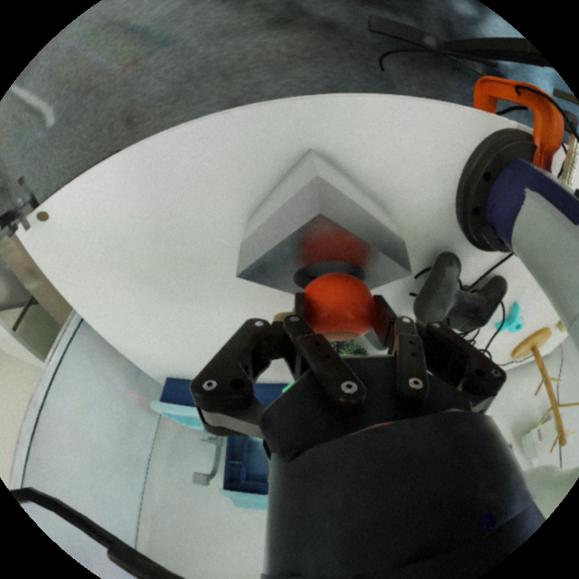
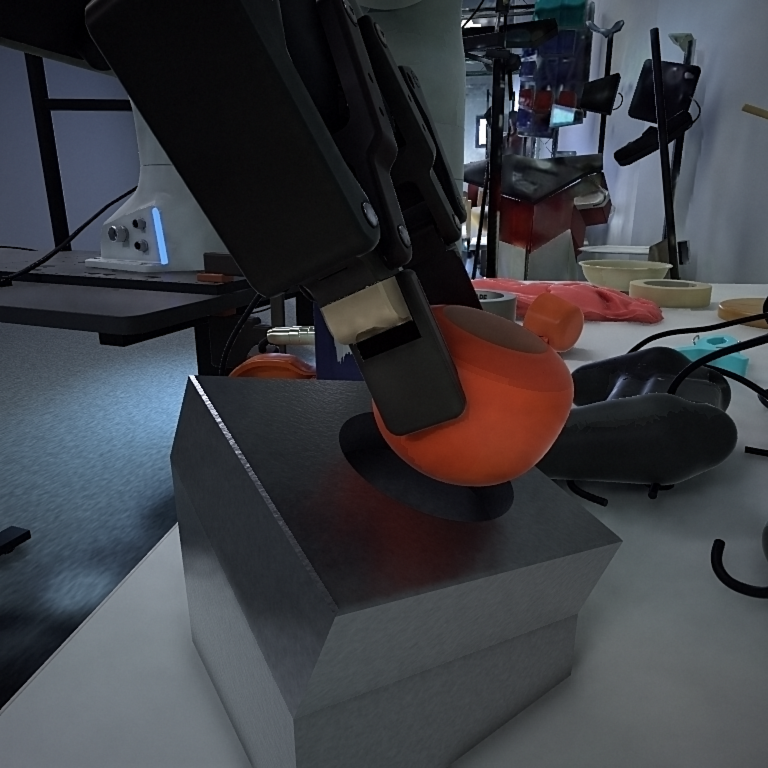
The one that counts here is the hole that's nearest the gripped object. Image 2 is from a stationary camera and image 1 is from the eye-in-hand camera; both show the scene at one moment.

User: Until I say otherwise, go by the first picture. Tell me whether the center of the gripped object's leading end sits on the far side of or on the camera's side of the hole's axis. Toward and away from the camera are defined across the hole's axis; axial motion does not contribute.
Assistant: far side

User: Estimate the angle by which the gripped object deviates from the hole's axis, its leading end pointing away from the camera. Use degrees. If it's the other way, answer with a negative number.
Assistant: 2
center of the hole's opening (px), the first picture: [329, 279]
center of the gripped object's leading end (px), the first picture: [335, 281]
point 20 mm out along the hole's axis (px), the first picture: [330, 303]
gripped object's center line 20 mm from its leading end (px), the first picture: [336, 305]
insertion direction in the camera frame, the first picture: [0.02, -0.92, 0.39]
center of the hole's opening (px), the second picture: [427, 460]
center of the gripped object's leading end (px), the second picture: [440, 455]
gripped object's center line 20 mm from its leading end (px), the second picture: [463, 400]
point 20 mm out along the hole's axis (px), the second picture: [451, 403]
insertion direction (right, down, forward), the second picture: [-0.33, 0.87, 0.38]
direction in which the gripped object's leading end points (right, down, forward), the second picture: [-0.30, 0.87, 0.39]
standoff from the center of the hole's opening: 1 mm
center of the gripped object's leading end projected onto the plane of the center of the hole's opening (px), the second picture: [440, 457]
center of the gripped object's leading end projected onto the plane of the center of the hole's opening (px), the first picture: [335, 280]
